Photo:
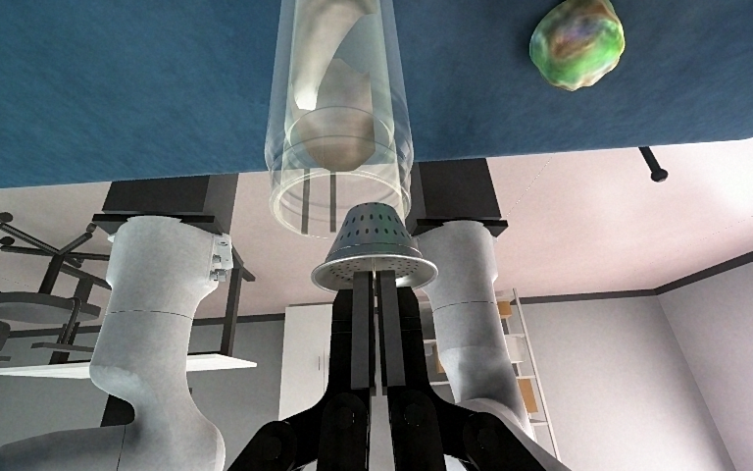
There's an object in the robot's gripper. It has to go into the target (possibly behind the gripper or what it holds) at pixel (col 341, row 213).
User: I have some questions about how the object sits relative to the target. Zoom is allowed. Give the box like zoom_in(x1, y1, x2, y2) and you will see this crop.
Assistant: zoom_in(170, 120, 460, 410)
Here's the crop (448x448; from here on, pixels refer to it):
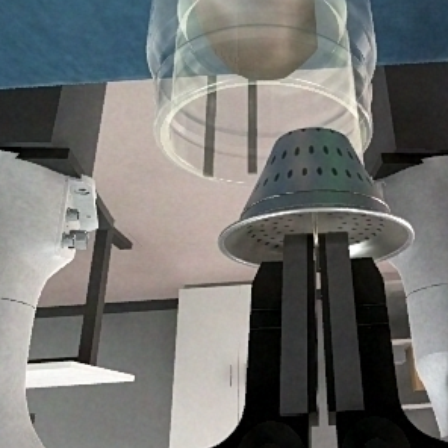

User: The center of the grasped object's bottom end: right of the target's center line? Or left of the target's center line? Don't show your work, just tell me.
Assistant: Right

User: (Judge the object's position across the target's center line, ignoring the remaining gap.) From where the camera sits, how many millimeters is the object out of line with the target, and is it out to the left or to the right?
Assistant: 12.0 mm, to the right

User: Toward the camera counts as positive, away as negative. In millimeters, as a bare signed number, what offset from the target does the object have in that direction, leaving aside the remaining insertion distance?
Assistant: -1.9

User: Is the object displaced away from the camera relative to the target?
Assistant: Yes

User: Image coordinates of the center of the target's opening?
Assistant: (265, 144)

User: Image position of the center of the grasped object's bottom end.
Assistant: (312, 147)

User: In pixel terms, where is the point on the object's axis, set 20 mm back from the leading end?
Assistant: (315, 218)

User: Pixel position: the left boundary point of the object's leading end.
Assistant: (271, 148)

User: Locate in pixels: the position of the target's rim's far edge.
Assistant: (270, 184)

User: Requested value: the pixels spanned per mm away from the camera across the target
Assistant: 2.0

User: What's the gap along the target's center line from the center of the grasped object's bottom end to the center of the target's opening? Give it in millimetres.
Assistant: 0.4 mm

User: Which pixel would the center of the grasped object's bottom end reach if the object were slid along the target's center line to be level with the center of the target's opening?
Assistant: (312, 146)

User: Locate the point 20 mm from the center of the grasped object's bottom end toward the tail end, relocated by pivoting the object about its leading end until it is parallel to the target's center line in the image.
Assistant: (316, 218)
